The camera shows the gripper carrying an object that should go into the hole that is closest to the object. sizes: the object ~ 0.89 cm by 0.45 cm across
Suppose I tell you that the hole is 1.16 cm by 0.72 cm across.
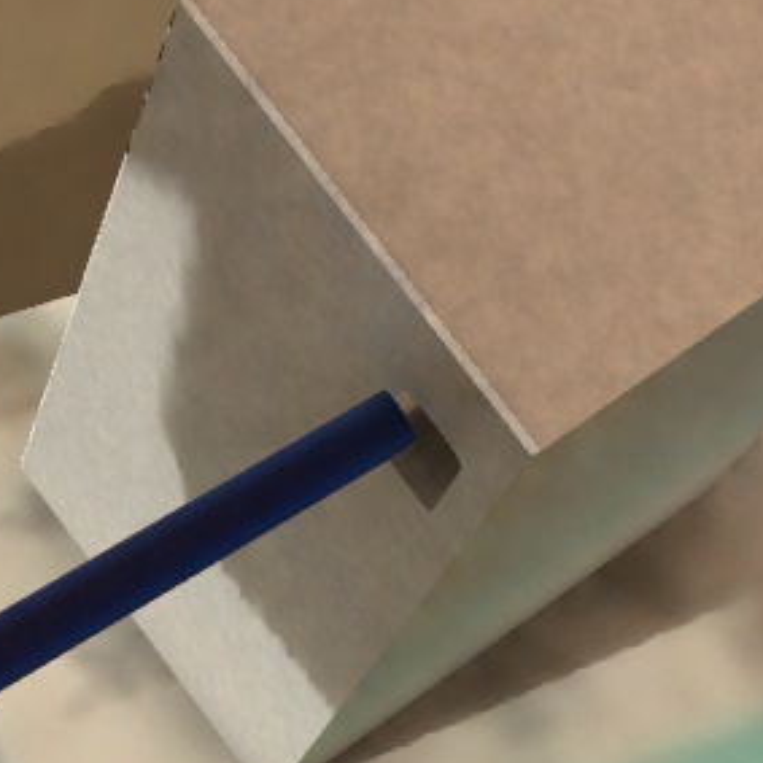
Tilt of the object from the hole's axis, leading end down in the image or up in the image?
Down
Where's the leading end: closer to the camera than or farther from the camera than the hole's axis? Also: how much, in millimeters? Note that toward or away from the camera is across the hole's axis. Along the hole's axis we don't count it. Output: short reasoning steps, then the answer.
Leading end at [375, 430], hole at [417, 450]
Gap along the axis ≈ 3.1 mm
Pushed straight in, it lands at [409, 407]
Its miss has a component of 17.8 px closer to the camera
Scale that way ≈ 5.11 px/mm
Offset = 17.8 / 5.11 = 3.5 mm
Final answer: 3.5 mm closer
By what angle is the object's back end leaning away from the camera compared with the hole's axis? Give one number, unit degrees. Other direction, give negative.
-12
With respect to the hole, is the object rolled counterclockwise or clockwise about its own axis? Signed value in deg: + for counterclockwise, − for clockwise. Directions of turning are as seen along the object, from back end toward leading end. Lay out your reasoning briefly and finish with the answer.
Across its leading end, its midline runs from [359, 402] to [391, 457]
Matched to the hole, that would run from [356, 405] to [394, 455]
So it's rolled about 11° clockwise
Final answer: -11
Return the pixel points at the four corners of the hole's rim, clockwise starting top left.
[403, 384], [465, 464], [429, 514], [371, 437]
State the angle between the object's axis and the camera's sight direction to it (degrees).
57
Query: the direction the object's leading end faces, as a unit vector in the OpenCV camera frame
[0.75, -0.44, 0.50]
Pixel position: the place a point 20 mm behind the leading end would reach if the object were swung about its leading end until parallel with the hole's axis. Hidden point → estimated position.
[150, 583]
